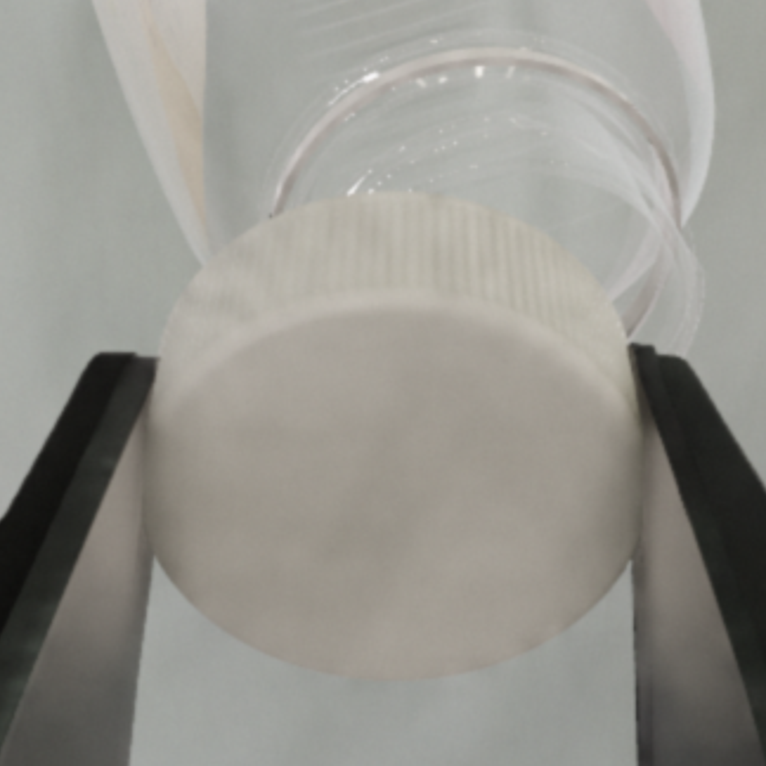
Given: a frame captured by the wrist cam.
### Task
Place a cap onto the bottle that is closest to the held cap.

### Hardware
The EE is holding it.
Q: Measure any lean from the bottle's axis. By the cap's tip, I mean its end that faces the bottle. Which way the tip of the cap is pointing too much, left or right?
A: It points too much to the right.
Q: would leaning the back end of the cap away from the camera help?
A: yes
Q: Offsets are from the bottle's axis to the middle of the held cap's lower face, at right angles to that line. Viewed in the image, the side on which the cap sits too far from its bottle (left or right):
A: Left
